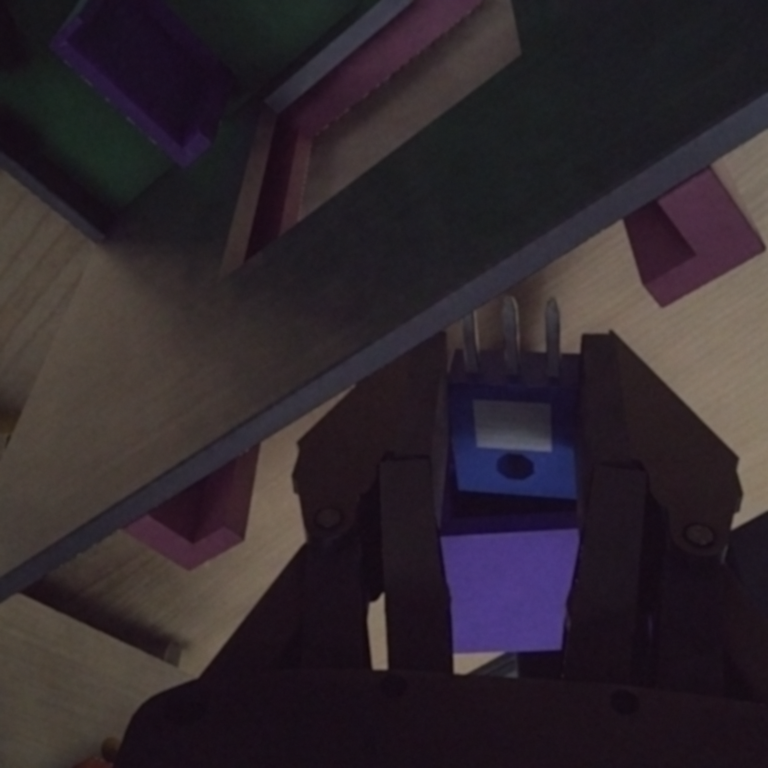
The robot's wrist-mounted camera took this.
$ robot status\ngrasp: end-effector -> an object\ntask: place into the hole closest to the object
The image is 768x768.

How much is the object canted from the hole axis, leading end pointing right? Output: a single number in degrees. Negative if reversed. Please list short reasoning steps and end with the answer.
Leading end at (519, 476)
50 mm back along its center line: (509, 294)
If it were straight, that would be at (512, 299)
The difference has a component of 2.7 px left
At about 5.42 px/mm, that's 2.7 / 5.42 = 0.5 mm
Its tail end leans asin(0.5 / 50) = 1° that way, so its leading end points right
Answer: +1

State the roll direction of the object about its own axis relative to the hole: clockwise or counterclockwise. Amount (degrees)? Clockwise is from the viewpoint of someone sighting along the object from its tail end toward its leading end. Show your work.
Across its leading end, its midline runs from (461, 472) to (579, 481)
Matched to the hole, that would run from (461, 480) to (578, 472)
So it's rolled about 11° clockwise
Answer: clockwise, 11°

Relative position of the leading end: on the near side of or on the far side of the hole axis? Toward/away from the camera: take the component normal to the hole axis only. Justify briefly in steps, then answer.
Leading end at (519, 476), hole at (519, 486)
Gap along the axis ≈ 1.0 mm
Pushed straight in, it lands at (519, 479)
Its miss has a component of 6.7 px to the far side
Scale that way ≈ 3.43 px/mm
Offset = 6.7 / 3.43 = 2.0 mm
Answer: far side

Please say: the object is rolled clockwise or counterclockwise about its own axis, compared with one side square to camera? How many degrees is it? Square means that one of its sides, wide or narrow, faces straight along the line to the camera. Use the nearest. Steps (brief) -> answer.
Across its leading end, its midline runs from (461, 472) to (579, 481)
Square to the camera, that would run from (461, 479) to (579, 474)
So it's rolled about 9° clockwise
Answer: clockwise, 9°

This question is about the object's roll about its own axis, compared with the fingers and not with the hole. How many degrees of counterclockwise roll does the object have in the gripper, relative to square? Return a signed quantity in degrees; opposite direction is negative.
-6

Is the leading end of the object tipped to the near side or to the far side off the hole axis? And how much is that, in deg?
near side, 2°

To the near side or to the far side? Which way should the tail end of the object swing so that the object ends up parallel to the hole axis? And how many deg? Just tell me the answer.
near side, 2°
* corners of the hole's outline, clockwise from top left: (448, 464), (584, 455), (594, 509), (450, 518)
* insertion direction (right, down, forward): [0.12, 0.73, 0.67]
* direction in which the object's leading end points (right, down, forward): [0.13, 0.75, 0.65]
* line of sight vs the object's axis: 43°
